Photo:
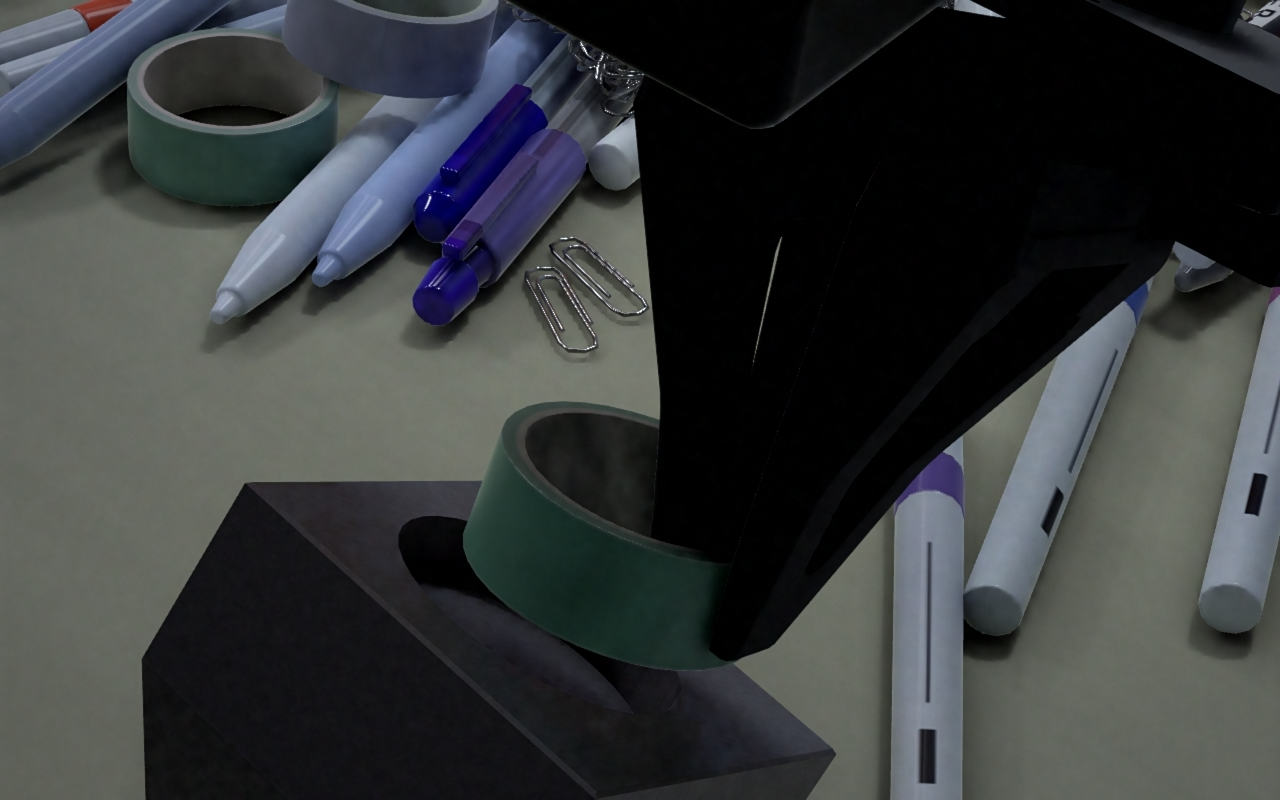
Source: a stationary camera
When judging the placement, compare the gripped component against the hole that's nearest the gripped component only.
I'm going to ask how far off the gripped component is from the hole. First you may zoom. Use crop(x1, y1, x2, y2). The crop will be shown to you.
crop(280, 210, 870, 800)
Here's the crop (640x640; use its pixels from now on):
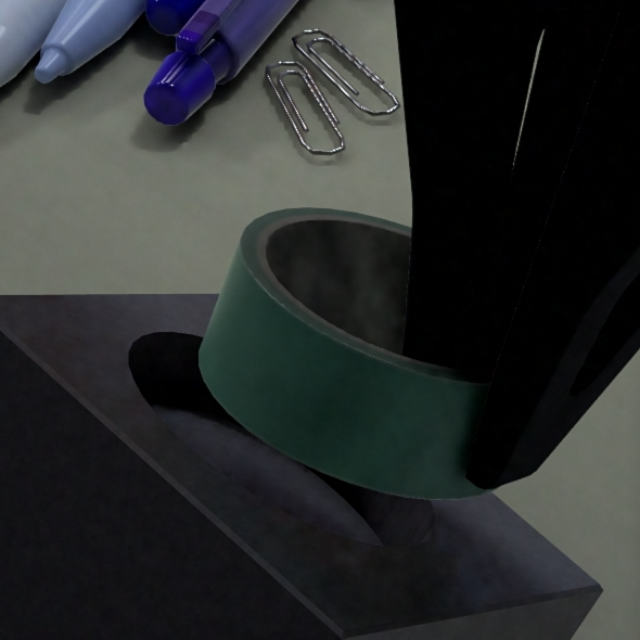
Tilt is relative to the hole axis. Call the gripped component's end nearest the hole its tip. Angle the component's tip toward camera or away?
toward
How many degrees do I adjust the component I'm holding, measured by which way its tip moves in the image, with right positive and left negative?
-10°
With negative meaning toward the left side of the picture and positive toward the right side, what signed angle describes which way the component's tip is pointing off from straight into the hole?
+10°
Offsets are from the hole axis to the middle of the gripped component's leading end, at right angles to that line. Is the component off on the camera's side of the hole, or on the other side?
the camera's side
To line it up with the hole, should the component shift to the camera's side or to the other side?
the other side
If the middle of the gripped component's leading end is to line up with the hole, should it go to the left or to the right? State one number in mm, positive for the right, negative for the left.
-6.0
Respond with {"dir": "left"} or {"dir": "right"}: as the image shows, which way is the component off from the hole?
{"dir": "right"}
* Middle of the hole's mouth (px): [283, 436]
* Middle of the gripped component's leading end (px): [358, 406]
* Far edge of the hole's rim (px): [315, 388]
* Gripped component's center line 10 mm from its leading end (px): [384, 339]
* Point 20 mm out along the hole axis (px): [361, 312]
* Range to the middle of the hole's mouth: 43.3 cm
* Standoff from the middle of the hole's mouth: 10.9 mm
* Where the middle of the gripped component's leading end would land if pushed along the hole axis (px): [315, 474]
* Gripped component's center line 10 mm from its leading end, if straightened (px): [398, 343]
